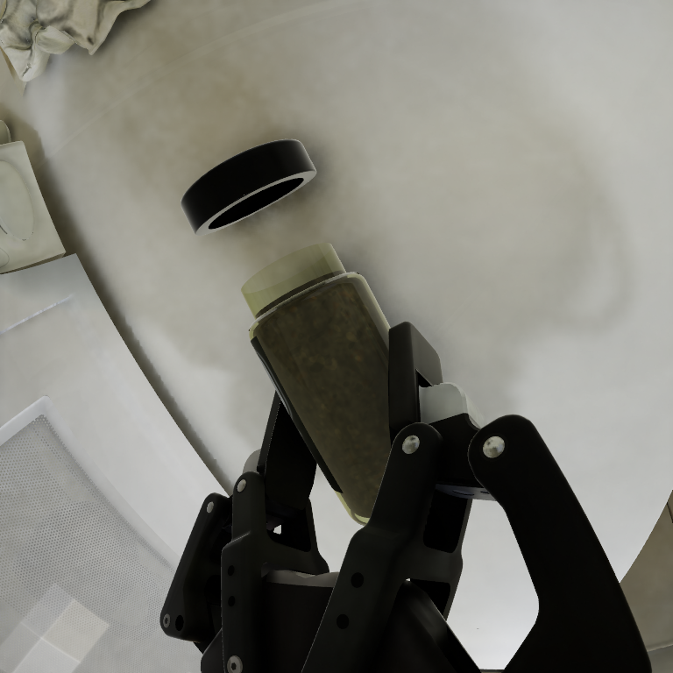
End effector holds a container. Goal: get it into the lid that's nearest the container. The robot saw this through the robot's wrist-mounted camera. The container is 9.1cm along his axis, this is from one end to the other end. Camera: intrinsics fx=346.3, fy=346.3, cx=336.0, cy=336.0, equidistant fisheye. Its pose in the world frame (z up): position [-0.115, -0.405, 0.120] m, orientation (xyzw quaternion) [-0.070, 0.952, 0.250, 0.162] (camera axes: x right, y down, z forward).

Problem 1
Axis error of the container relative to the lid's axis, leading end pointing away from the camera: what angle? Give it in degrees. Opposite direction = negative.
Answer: 15.5
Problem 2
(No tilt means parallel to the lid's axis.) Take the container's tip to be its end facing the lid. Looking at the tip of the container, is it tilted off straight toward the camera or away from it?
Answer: Away
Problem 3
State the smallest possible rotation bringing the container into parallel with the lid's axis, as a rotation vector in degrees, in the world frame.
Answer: [-11, -7, -8]
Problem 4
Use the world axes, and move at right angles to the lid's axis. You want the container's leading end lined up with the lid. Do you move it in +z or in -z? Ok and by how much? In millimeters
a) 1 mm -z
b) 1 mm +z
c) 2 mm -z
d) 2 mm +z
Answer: d
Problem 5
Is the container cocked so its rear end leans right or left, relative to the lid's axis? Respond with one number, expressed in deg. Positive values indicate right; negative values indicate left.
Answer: -0.2
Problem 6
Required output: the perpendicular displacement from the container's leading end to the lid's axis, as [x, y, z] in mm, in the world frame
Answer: [-2.1, -1.2, 2.1]
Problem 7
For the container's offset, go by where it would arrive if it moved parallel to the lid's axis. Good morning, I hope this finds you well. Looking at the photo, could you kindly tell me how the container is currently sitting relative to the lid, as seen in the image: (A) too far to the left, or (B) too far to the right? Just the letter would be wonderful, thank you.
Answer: A
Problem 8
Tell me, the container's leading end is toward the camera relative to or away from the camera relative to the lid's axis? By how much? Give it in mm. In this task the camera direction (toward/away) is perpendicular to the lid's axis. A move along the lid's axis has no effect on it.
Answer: Unclear from this view: somewhere between 3 mm toward and 7 mm away. A closer look or another angle would help.
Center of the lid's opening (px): x=256, y=203
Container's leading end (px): x=286, y=269
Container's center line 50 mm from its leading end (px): x=354, y=399
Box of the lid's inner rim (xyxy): [208, 177, 303, 229]
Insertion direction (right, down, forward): [-0.44, -0.85, -0.29]
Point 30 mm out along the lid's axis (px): x=297, y=282
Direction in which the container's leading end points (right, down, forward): [-0.46, -0.89, -0.03]
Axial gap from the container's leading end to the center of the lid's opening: 24 mm
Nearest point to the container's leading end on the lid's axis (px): x=289, y=268
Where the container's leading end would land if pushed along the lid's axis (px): x=254, y=206
